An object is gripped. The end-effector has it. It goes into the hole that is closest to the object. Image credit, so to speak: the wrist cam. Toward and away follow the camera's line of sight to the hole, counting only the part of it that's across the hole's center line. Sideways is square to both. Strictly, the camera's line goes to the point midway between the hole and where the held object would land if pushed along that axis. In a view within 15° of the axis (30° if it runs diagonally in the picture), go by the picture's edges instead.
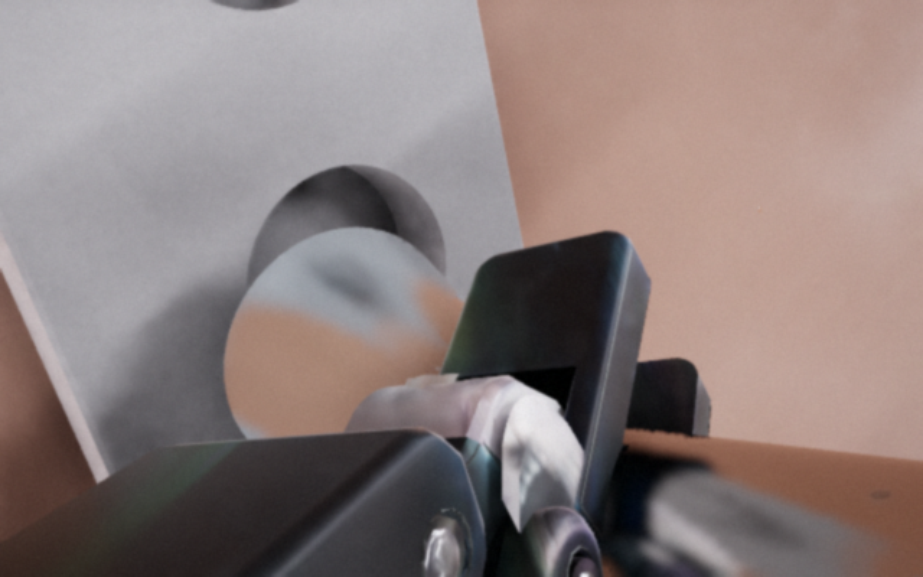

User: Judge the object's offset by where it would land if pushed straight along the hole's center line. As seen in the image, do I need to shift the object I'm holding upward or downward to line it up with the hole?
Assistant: upward
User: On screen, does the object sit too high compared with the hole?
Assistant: No
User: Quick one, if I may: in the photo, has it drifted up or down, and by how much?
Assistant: Down, 13.2 mm
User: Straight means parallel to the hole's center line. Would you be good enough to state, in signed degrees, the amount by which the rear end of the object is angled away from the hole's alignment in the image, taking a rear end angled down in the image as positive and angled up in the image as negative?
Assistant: +2.0°
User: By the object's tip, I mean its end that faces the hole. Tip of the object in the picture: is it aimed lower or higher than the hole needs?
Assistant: higher
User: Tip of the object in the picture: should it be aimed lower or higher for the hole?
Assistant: lower
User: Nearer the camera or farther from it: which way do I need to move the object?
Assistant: Farther from it.
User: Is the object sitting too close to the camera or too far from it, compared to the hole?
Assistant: Too close
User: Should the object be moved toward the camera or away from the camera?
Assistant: away from the camera
